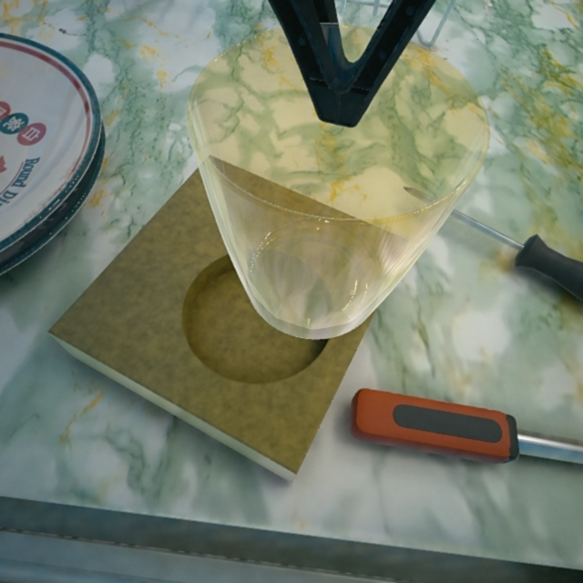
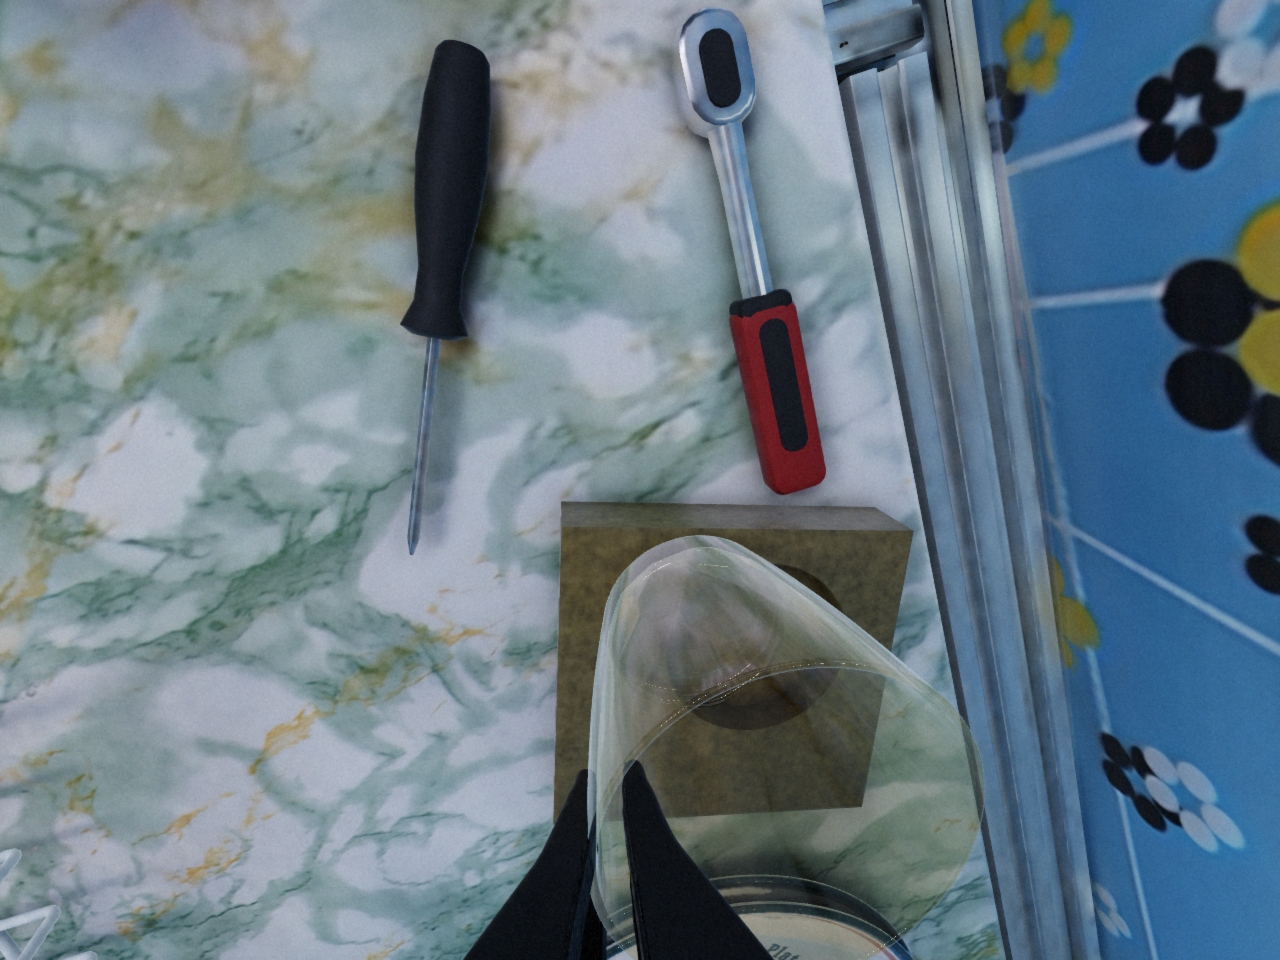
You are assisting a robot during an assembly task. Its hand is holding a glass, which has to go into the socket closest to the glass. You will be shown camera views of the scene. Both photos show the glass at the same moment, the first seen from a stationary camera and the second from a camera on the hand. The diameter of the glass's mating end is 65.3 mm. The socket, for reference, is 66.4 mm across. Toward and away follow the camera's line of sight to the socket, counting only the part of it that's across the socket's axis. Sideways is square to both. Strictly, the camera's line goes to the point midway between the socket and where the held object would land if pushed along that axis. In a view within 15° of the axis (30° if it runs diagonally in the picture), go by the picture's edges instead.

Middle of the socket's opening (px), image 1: (258, 310)
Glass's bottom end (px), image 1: (312, 279)
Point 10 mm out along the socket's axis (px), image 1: (258, 299)
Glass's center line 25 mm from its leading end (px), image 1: (317, 247)
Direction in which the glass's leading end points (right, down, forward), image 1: [-0.04, 0.50, 0.86]
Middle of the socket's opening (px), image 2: (758, 650)
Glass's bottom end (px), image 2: (691, 616)
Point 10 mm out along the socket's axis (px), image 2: (767, 665)
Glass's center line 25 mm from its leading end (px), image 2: (709, 656)
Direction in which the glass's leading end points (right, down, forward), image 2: [-0.14, -0.28, 0.95]
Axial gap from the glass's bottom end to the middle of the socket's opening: 0.7 mm
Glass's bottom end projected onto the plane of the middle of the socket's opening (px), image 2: (691, 615)
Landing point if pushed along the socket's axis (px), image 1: (312, 280)

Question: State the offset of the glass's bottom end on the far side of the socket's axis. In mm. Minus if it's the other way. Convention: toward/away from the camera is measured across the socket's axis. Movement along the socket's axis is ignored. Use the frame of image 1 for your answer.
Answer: +17.7

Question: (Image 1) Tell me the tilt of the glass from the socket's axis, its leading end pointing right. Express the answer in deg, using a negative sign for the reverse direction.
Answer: +1.0

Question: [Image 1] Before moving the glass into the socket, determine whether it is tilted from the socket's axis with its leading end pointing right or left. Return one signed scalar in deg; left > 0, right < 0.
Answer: -1.0

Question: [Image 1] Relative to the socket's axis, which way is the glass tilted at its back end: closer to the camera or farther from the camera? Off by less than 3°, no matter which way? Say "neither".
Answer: neither

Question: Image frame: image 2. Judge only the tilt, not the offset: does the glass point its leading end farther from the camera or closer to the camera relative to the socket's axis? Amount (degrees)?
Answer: 1.0° closer
